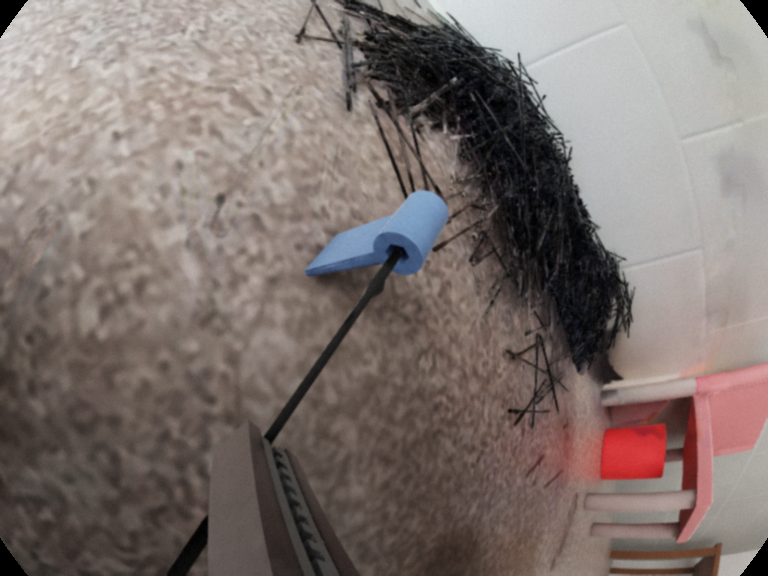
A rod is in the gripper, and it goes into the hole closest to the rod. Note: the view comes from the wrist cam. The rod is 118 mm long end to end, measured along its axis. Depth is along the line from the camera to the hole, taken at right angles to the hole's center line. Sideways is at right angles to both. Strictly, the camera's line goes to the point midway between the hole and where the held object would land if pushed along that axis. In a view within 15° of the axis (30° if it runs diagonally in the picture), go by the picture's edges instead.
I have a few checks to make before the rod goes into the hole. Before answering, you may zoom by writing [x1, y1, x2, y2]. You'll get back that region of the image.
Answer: [340, 210, 470, 340]
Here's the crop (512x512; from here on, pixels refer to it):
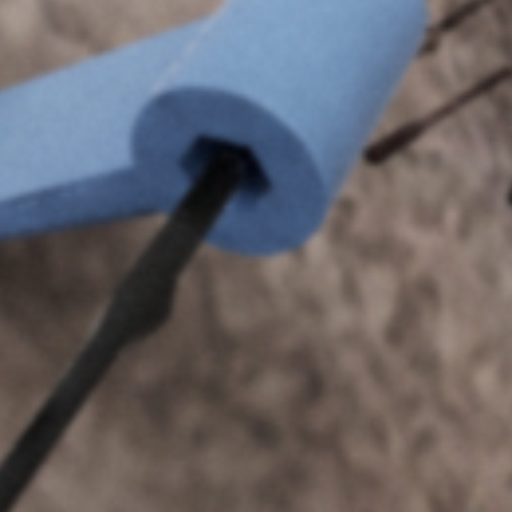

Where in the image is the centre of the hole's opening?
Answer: (225, 175)

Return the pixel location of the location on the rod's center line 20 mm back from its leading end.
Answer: (134, 301)

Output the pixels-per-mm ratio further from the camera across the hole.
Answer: 7.3

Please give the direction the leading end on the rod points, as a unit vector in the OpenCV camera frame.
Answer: [0.42, -0.63, 0.65]

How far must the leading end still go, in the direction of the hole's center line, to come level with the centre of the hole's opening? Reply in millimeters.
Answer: 2.5 mm

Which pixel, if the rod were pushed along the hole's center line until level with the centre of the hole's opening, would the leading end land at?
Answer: (243, 147)

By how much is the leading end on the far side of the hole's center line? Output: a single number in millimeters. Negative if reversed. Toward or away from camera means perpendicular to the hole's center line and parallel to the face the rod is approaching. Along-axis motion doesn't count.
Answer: -4.5

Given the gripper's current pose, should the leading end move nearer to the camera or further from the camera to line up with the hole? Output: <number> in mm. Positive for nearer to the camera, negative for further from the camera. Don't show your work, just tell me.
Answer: -4.5

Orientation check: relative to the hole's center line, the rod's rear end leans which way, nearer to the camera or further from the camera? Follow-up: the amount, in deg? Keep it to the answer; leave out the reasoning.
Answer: 4° nearer

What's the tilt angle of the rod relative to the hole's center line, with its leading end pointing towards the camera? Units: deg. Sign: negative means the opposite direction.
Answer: -4

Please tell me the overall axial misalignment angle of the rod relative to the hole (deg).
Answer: 4
